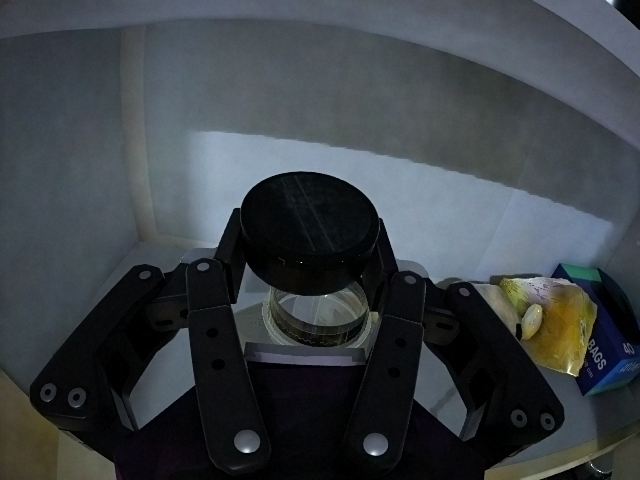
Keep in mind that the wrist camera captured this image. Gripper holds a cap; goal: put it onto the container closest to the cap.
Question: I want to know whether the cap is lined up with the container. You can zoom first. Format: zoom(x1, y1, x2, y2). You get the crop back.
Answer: zoom(170, 160, 430, 420)
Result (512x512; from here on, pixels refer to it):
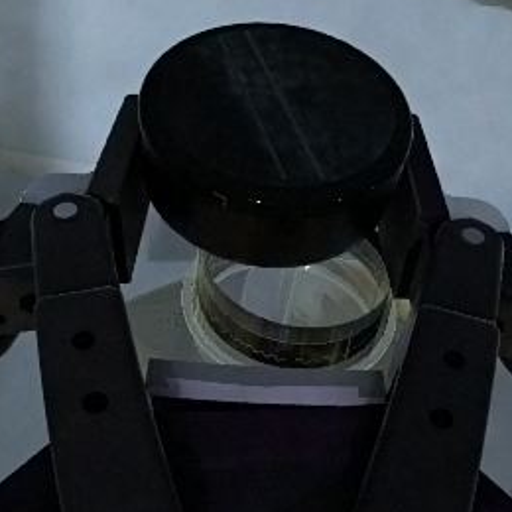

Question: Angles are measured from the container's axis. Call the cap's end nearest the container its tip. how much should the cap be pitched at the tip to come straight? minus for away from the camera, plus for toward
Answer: +11°

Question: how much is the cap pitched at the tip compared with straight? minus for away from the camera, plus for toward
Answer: -11°

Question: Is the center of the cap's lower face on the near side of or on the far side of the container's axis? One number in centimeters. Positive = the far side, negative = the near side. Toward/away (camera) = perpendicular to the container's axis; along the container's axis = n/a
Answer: 0.2

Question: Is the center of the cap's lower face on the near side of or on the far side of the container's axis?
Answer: Far side

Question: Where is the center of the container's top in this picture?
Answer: (300,253)

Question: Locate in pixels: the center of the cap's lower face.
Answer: (268,164)

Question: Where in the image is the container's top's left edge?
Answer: (199,234)

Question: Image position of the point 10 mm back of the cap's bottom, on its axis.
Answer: (273,131)

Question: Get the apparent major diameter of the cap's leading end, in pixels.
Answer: 250 px

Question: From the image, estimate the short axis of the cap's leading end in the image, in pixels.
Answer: 183 px

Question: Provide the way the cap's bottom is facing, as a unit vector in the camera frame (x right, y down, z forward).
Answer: [-0.14, 0.69, 0.71]

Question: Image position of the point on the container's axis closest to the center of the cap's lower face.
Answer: (316,177)

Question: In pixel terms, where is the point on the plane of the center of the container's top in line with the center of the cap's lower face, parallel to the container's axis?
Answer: (257,240)

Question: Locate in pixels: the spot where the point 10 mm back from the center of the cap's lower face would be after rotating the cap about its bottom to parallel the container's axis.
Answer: (274,125)
